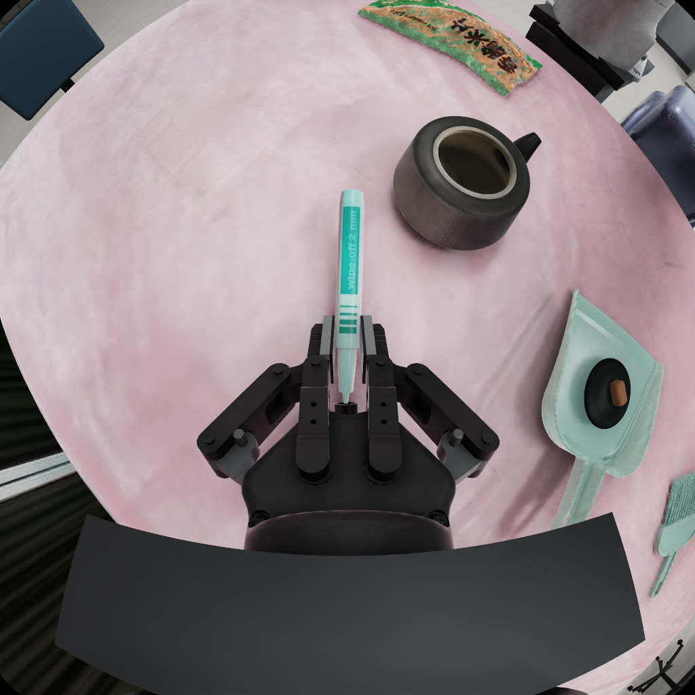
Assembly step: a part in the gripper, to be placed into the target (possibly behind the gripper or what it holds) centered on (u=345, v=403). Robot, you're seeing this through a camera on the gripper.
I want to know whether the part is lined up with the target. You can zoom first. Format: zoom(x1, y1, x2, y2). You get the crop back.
zoom(290, 330, 390, 430)
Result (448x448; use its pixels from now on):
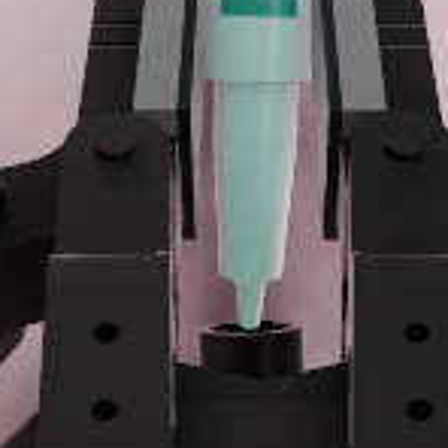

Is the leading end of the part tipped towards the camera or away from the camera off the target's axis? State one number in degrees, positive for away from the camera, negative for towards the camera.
8

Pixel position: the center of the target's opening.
x=250, y=327

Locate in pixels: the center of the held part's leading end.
x=248, y=327

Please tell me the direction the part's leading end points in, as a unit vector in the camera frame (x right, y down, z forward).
[-0.03, 0.99, 0.10]

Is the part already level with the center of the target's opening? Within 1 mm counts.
yes

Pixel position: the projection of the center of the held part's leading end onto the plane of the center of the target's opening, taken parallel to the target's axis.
x=249, y=333

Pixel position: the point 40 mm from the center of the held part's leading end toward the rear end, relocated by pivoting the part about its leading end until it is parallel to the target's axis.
x=238, y=55

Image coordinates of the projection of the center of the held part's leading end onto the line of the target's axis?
x=249, y=321

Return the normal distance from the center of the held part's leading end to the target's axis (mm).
7.0 mm
